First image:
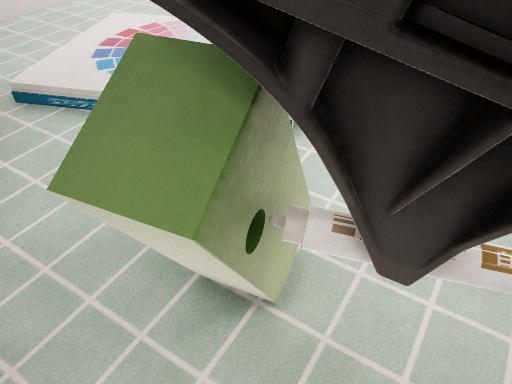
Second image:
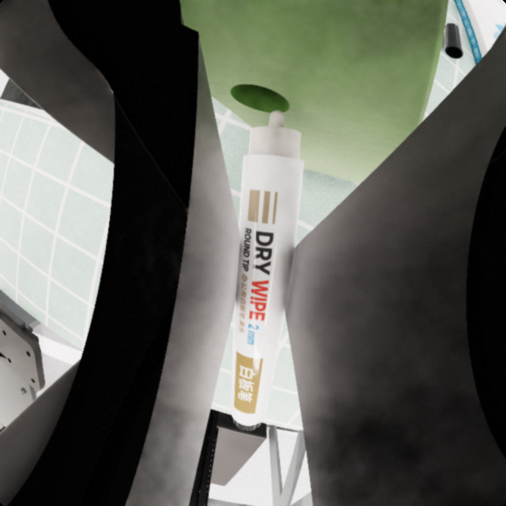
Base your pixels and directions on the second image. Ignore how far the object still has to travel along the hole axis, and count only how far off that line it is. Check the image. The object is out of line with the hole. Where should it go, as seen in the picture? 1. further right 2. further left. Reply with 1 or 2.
2
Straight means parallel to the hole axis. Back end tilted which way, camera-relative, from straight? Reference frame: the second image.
Away from the camera.
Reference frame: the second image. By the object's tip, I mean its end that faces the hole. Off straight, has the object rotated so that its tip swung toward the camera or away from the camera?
Toward the camera
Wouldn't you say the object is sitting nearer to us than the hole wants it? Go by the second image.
Yes
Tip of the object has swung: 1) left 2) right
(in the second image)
1
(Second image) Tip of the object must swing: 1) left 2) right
2
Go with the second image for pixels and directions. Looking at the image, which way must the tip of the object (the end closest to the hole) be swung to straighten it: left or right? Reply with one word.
right
